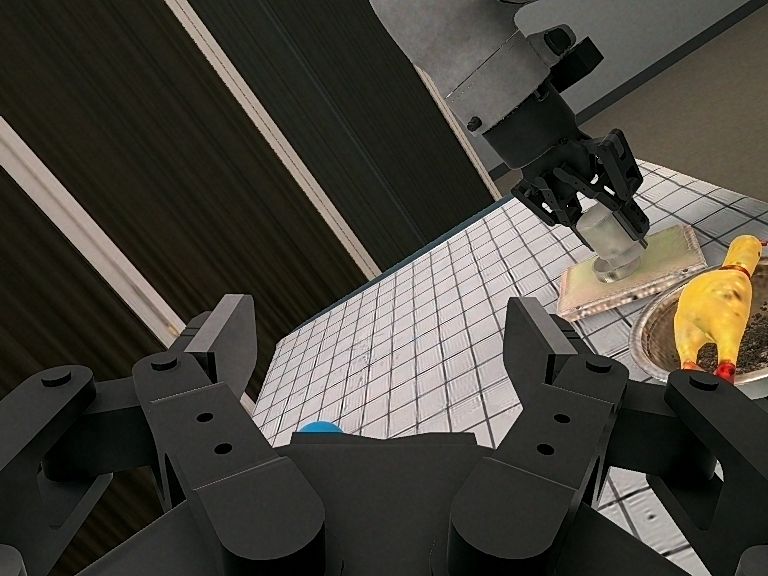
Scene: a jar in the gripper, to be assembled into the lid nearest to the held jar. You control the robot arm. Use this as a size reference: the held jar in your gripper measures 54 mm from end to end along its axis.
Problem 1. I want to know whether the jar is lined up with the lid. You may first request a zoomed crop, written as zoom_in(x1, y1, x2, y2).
zoom_in(550, 150, 710, 310)
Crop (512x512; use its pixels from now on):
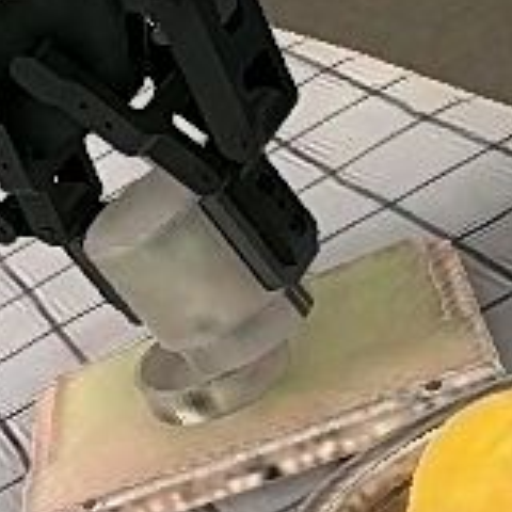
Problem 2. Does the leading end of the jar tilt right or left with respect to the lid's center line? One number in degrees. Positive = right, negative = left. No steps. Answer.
+10
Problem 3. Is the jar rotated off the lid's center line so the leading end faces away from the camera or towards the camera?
towards
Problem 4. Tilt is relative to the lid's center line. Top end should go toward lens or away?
toward
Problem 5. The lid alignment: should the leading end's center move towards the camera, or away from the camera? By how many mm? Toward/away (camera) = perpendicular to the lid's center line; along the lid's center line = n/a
Hard to tell from this view: probably between 7.0 mm away and 17.0 mm away. A closer look or another angle would help.
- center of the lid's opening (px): (203, 349)
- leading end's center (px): (251, 328)
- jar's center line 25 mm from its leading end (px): (203, 269)
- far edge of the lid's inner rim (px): (190, 323)
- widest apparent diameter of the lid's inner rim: 140 px
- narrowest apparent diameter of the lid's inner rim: 60 px
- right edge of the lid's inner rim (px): (269, 318)
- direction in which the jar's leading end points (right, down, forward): [0.68, 0.71, 0.19]
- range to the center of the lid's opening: 60.6 cm
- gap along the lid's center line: 5.2 mm
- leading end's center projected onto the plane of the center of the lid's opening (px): (258, 341)
